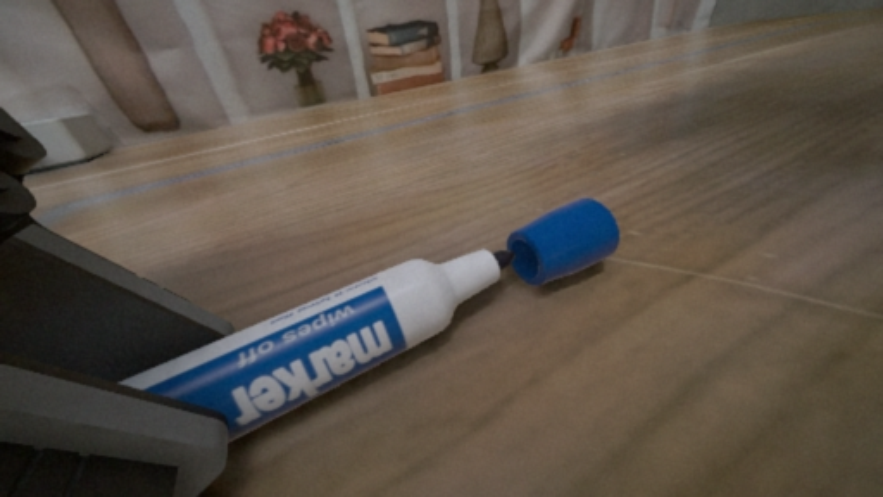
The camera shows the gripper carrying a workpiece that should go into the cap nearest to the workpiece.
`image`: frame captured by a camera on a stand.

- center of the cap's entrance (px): (523, 259)
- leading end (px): (516, 253)
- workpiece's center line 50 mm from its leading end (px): (330, 340)
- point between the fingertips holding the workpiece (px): (156, 409)
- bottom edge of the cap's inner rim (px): (532, 278)
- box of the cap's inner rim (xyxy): [511, 239, 538, 278]
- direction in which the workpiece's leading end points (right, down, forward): [0.87, -0.37, 0.32]
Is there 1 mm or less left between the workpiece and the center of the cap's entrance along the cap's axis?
yes
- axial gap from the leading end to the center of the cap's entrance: 0.0 mm
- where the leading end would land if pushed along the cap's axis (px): (516, 253)
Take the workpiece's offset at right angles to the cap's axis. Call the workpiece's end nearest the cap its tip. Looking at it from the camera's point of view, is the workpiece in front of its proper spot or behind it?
behind
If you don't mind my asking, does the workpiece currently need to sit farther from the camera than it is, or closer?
closer
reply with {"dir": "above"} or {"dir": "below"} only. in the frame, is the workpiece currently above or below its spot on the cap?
{"dir": "above"}
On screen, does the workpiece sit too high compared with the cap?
Yes
